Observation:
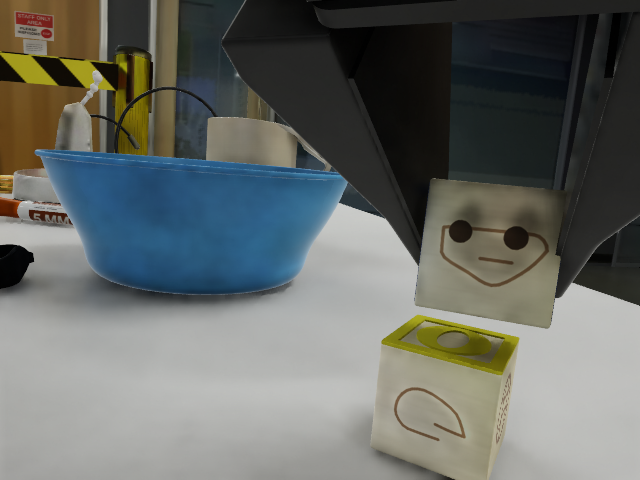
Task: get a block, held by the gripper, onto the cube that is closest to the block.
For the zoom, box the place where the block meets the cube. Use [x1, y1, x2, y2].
[320, 150, 630, 460]
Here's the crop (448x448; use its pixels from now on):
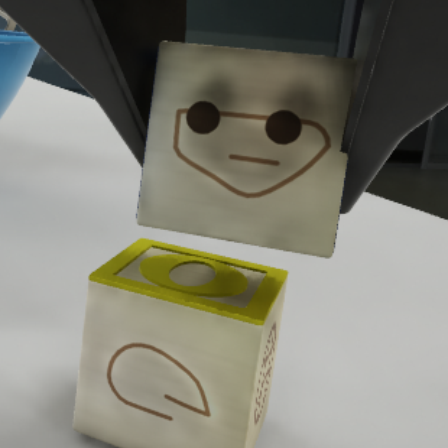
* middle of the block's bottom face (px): [231, 225]
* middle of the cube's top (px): [192, 272]
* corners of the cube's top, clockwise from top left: [86, 274], [140, 236], [290, 270], [264, 321]
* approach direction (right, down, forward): [-0.08, 0.98, 0.15]
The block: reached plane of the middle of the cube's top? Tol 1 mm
no
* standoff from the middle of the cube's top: 10.9 mm
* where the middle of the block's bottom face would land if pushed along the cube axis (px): [223, 285]
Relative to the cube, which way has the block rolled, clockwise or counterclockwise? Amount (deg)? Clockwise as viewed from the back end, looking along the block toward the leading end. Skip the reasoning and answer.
counterclockwise, 10°
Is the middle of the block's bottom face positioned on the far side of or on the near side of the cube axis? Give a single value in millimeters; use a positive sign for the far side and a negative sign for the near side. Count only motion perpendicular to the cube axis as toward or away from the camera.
-4.0
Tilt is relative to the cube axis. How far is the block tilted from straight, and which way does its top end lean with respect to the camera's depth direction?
4 degrees, top end away from the camera
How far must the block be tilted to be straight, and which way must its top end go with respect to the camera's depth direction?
4 degrees, top end toward the camera
